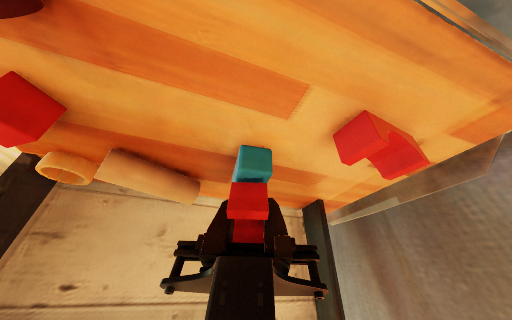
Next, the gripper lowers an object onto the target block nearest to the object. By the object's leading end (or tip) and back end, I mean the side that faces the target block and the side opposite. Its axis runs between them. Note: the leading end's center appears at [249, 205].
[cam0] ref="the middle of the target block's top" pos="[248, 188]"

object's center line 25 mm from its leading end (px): [247, 230]
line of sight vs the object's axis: 52°
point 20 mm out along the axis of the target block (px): [248, 209]
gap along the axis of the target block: 14.3 mm
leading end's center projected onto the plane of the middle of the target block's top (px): [249, 191]
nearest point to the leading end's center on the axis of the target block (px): [248, 203]

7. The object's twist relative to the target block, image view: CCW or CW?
CCW

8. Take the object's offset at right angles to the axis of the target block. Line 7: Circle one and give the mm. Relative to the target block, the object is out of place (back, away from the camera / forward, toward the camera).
Back, away from the camera, 6.0 mm

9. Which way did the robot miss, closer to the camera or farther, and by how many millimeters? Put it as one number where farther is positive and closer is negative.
+6.0 mm

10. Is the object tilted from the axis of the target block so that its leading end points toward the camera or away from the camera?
away

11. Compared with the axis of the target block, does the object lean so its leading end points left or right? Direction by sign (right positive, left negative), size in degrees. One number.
1
